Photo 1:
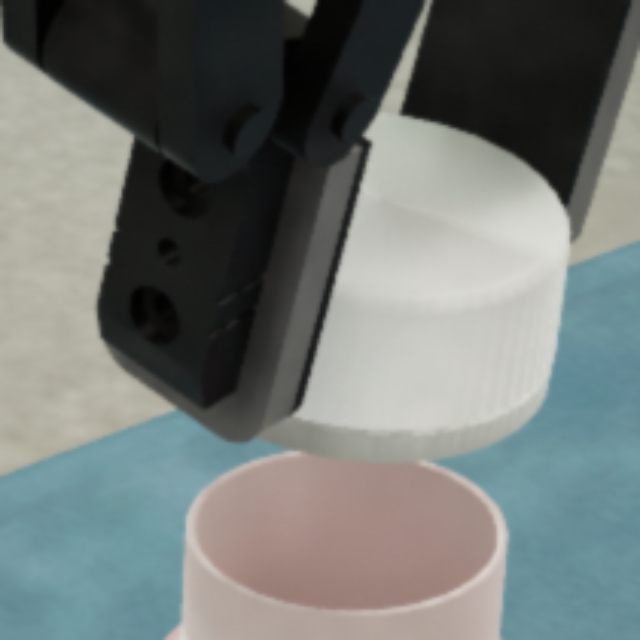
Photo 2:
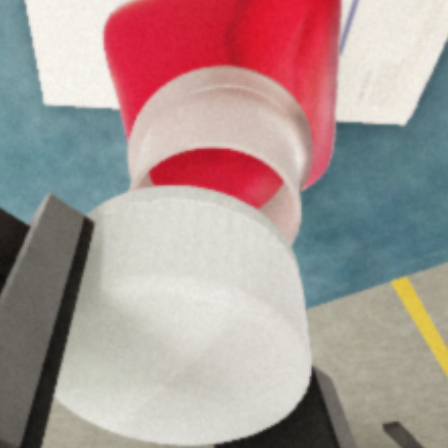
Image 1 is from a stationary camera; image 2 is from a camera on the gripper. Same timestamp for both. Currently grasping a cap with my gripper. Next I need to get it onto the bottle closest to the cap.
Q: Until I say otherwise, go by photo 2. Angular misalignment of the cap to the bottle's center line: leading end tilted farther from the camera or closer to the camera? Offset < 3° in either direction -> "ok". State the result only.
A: farther
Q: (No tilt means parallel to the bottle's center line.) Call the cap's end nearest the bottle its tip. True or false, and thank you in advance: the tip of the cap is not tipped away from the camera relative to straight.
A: False
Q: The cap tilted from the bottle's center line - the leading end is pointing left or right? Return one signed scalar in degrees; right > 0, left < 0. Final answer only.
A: -2.2
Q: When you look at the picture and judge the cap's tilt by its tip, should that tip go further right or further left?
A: The tip should go further right.
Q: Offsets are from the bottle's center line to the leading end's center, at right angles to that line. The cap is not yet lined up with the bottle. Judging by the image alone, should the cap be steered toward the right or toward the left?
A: Toward the right
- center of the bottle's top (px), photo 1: (347, 527)
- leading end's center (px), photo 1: (356, 357)
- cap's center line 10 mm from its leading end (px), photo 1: (366, 277)
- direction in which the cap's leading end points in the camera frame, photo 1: [-0.10, 0.83, 0.55]
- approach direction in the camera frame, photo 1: [-0.03, 0.85, 0.52]
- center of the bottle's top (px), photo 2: (209, 224)
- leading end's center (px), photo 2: (175, 291)
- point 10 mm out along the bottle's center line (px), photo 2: (205, 259)
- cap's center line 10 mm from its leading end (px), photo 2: (170, 335)
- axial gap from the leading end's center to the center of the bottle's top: 18.6 mm
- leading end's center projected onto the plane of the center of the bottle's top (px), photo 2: (187, 221)
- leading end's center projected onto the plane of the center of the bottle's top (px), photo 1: (349, 505)
